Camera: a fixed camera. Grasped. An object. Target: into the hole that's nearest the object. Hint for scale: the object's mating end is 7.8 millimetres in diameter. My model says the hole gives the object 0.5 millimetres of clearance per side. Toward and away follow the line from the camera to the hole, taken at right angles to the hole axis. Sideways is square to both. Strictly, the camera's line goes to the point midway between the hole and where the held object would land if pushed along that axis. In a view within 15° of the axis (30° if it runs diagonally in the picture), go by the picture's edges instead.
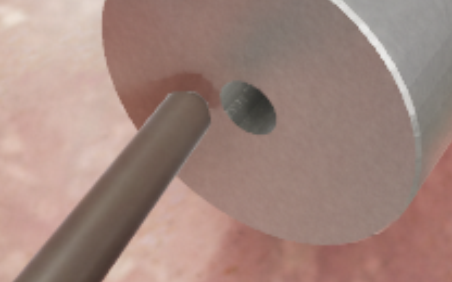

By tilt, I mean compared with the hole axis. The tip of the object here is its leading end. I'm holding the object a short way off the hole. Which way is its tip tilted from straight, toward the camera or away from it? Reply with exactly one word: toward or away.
away
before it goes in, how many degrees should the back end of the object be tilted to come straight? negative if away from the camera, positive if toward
-5°
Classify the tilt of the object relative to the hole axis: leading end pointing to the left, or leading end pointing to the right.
Left
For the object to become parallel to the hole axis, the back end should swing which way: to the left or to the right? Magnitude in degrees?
Left, 5°
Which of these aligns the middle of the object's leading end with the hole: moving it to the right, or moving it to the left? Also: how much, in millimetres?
Right, 5.5 mm
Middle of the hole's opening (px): (248, 108)
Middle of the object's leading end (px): (194, 103)
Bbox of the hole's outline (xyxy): [220, 80, 276, 135]
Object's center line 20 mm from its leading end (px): (116, 205)
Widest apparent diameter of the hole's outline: 66 px
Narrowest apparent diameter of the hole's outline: 41 px
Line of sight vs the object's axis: 49°
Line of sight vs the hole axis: 51°
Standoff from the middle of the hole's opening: 4.4 mm
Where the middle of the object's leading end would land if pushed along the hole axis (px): (213, 84)
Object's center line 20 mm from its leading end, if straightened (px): (99, 200)
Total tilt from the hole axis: 7°
